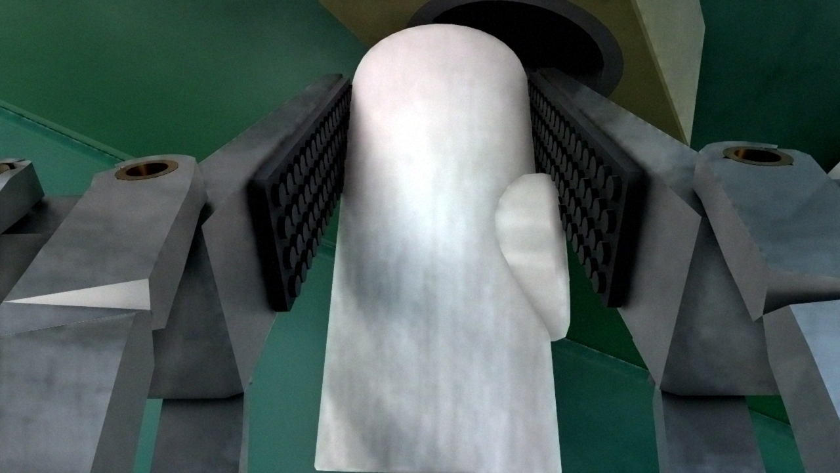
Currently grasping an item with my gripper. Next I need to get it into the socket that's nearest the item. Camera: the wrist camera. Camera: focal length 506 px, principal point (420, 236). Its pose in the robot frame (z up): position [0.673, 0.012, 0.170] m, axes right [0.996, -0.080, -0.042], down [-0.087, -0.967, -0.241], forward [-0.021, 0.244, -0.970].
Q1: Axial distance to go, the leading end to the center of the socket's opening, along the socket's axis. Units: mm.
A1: 8.2 mm

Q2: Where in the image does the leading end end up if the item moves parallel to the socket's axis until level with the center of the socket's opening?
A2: (446, 58)

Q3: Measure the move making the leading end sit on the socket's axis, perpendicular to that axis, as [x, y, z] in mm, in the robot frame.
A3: [15.5, -5.1, 2.4]

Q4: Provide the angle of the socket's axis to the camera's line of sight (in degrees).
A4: 57

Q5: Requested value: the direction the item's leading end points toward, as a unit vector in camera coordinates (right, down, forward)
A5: [0.02, -0.91, 0.42]

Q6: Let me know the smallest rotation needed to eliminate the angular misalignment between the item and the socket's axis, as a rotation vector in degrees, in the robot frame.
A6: [10, -3, -13]

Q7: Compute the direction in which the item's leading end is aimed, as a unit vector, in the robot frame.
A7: [0.09, 0.98, -0.19]

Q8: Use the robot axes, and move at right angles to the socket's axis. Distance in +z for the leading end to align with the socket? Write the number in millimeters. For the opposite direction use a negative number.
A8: 2.4

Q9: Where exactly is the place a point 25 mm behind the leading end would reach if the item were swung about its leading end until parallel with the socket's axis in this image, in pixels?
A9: (416, 173)

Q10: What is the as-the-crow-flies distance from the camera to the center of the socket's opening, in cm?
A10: 14.0 cm

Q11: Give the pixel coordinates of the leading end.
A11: (439, 86)

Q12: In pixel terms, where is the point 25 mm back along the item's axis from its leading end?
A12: (439, 167)

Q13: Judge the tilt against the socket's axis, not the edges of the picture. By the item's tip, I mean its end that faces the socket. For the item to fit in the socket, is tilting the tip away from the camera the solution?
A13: No

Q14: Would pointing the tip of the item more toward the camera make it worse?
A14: No

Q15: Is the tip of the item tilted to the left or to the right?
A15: The tip is tilted to the left.

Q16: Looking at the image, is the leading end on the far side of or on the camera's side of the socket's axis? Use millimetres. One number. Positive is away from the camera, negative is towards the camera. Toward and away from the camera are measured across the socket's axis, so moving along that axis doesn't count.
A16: 3.5

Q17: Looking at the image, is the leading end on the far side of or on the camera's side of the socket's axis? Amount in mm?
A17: 3.5 mm to the far side

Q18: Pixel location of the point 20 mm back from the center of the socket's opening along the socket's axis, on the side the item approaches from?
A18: (492, 135)

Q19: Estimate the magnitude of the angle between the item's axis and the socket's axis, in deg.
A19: 17
